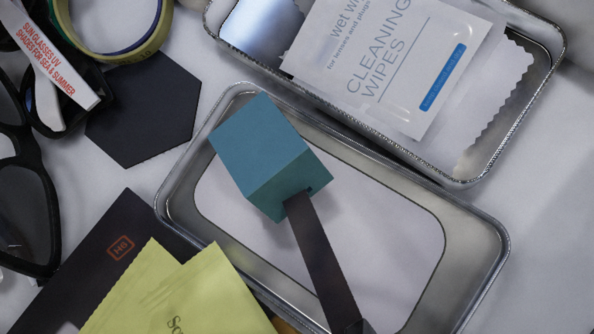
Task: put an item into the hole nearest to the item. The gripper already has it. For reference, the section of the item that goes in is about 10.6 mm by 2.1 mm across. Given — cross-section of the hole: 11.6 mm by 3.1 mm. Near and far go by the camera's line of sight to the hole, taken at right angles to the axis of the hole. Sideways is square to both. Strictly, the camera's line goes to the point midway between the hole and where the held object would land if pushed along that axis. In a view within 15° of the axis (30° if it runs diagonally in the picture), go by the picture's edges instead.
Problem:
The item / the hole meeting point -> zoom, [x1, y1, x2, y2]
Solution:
[240, 170, 350, 280]
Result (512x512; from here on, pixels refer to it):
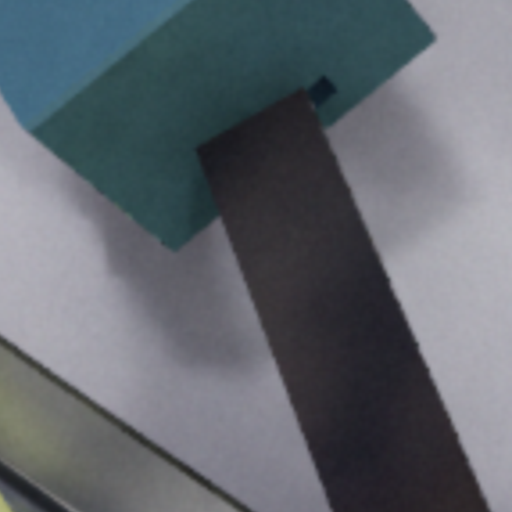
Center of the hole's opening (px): x=278, y=125
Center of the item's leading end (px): x=251, y=120
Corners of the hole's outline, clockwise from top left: x=218, y=161, x=324, y=75, x=338, y=90, x=233, y=175
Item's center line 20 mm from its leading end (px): x=332, y=313
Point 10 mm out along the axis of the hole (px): x=336, y=207
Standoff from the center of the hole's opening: 0.4 mm
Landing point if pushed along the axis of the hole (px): x=249, y=118
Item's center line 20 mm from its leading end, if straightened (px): x=372, y=292

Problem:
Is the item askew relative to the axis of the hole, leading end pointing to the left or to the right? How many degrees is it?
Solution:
Right, 10 degrees

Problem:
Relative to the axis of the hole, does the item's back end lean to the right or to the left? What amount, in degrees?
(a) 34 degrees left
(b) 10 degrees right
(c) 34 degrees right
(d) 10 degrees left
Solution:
d

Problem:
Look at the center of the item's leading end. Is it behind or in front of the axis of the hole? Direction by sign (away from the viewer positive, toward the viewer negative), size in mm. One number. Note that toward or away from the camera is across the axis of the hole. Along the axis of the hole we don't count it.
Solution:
-3.4

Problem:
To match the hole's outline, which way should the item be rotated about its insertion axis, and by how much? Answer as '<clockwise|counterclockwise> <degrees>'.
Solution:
counterclockwise 7

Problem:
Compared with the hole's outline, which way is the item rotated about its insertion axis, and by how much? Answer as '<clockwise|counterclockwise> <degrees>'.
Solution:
clockwise 7
